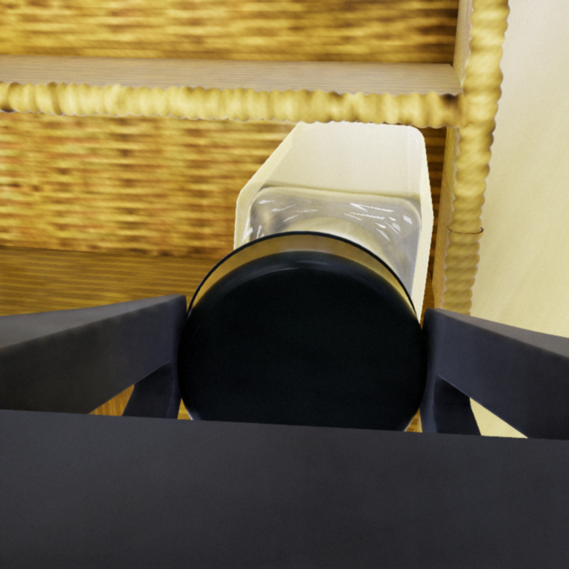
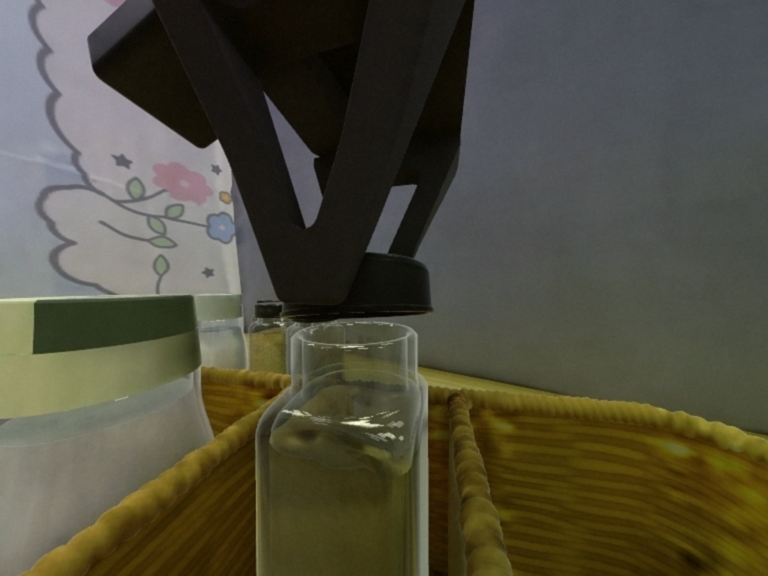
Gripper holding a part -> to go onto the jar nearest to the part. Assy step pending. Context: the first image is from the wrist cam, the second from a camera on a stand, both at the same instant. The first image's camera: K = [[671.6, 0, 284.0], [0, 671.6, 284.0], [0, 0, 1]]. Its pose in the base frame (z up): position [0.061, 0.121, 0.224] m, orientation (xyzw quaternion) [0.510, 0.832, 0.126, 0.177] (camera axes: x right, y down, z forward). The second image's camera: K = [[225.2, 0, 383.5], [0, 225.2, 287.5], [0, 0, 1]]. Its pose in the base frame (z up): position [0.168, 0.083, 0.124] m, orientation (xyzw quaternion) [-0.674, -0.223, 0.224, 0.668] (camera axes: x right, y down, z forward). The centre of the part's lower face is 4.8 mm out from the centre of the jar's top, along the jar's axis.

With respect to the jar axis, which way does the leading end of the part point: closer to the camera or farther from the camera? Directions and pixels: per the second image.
Closer
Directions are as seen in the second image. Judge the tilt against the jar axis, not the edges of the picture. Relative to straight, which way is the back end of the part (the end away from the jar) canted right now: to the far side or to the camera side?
Far side
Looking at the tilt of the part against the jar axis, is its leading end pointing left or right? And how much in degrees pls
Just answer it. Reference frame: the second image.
Right, 1°
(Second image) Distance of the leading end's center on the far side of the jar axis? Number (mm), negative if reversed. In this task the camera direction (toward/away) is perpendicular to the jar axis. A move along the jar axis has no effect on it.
-2.5
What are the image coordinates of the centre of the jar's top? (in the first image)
(315,324)
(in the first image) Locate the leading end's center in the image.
(301,343)
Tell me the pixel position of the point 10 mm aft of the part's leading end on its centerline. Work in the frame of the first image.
(301,367)
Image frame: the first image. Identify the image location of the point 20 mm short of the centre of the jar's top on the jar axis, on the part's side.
(300,378)
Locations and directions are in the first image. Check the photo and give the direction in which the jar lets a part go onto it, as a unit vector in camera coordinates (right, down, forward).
[0.17, -0.39, 0.91]
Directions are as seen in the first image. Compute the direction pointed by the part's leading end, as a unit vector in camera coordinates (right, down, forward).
[0.01, -0.33, 0.94]
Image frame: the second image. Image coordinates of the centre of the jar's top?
(356,330)
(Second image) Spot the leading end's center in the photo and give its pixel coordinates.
(359,316)
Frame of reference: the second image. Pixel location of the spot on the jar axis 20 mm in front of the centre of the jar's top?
(355,266)
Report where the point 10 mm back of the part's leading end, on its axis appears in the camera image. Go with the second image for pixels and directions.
(359,283)
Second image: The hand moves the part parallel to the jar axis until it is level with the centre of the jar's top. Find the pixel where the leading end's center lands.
(359,332)
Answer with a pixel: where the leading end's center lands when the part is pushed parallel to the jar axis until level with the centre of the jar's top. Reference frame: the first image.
(304,331)
